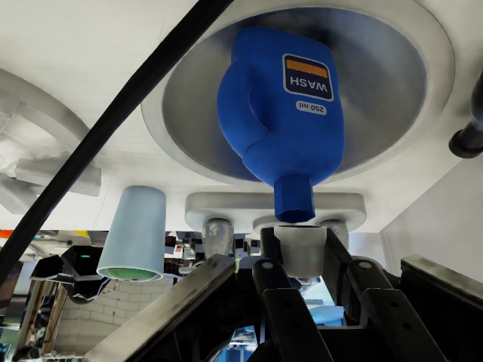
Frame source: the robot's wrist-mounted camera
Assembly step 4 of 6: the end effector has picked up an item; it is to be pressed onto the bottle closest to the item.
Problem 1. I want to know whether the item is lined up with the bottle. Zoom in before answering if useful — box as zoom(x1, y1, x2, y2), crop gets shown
zoom(250, 200, 350, 300)
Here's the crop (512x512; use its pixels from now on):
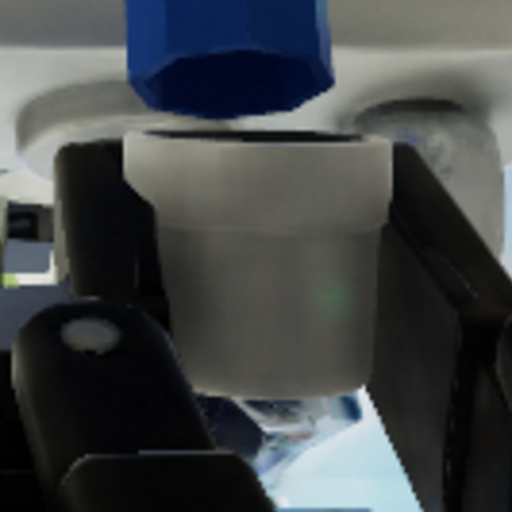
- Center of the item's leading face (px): (255, 135)
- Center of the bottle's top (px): (231, 84)
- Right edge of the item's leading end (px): (391, 138)
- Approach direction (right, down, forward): [0.01, -0.88, 0.48]
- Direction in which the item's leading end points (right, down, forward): [0.01, -1.00, 0.08]
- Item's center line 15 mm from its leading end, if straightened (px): (268, 289)
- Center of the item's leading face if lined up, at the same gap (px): (235, 135)
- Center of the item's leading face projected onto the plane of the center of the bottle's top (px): (251, 84)
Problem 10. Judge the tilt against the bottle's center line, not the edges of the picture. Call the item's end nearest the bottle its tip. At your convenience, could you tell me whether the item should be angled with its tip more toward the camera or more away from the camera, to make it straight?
Away
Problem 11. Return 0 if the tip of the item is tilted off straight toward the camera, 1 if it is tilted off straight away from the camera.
0
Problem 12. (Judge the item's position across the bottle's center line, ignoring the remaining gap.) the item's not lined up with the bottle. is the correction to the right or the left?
to the left
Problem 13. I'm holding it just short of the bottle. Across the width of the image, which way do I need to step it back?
To the left.
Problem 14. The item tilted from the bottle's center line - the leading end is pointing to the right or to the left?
Right
